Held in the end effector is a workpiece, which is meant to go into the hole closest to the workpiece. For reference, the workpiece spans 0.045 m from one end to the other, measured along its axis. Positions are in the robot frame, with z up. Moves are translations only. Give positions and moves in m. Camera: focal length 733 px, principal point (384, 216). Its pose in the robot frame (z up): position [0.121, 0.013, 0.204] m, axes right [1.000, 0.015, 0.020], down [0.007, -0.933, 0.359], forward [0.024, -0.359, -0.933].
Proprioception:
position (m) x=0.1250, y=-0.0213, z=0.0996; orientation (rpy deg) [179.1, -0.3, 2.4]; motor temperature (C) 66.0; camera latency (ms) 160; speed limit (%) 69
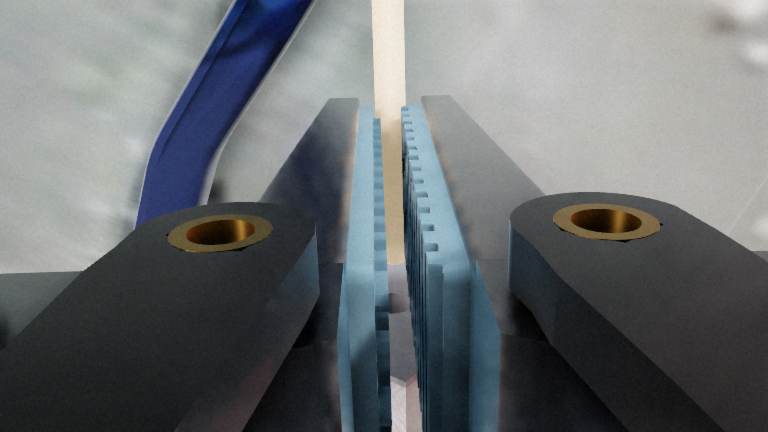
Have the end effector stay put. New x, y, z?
x=0.1250, y=-0.0213, z=0.0996
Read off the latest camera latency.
160 ms
